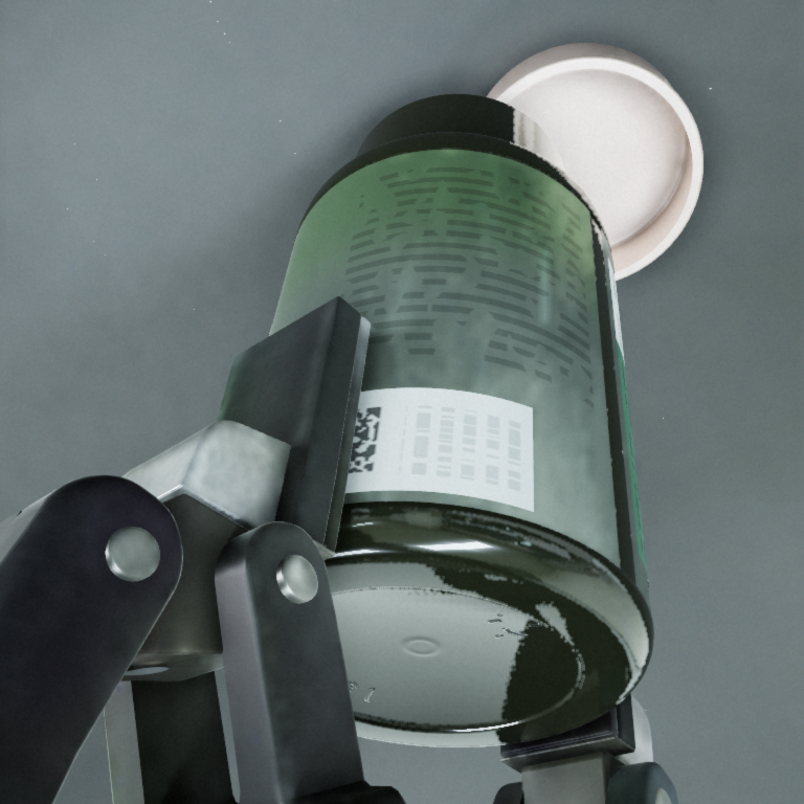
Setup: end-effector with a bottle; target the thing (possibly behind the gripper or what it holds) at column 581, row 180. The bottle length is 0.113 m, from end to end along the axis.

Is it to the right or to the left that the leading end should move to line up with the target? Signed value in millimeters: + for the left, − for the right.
-28
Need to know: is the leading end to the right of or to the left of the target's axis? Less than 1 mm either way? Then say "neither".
left
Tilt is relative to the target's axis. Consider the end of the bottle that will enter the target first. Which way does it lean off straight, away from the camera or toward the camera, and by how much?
Toward the camera, 14°
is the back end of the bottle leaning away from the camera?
yes
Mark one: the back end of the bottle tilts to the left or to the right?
left
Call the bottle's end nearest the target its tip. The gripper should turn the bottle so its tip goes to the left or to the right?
So the tip goes to the left.
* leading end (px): (457, 192)
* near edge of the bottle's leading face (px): (445, 93)
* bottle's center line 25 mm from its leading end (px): (451, 263)
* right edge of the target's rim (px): (693, 170)
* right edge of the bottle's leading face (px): (566, 184)
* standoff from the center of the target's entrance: 7 mm
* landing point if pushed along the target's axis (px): (459, 180)
